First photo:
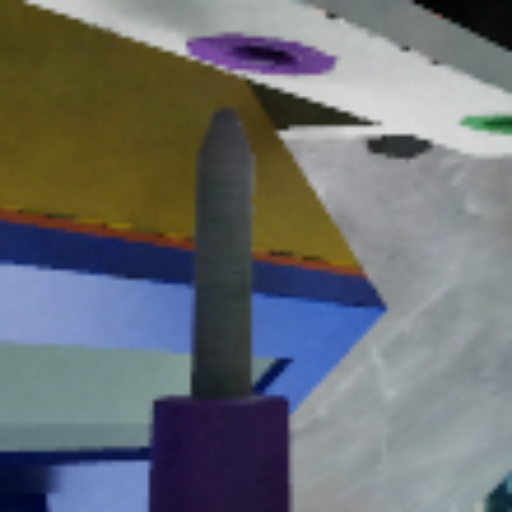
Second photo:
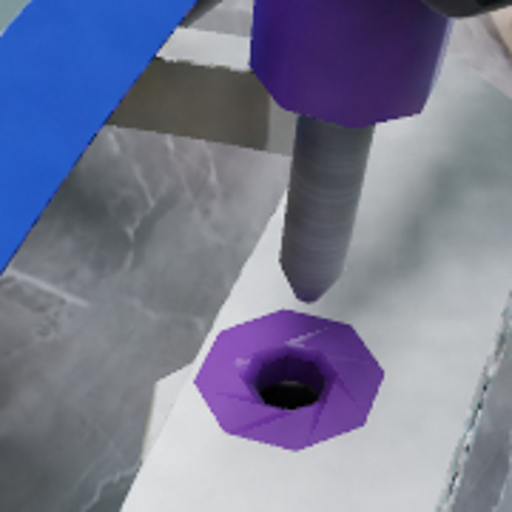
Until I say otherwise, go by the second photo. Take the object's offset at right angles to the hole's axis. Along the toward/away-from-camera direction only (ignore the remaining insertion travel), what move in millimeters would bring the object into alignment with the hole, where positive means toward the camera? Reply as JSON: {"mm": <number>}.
{"mm": 4.3}
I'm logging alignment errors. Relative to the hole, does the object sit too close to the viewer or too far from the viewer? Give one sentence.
It sits too far from the viewer.
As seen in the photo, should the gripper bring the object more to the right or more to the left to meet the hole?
It should bring it more to the left.
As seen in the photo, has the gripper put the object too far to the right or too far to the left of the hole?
It has put it too far to the right.
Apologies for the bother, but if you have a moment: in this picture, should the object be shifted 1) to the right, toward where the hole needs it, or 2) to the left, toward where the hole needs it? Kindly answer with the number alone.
2
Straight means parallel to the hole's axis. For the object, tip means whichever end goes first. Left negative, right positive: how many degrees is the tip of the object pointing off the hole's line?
-5°
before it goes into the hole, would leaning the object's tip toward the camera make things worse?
no
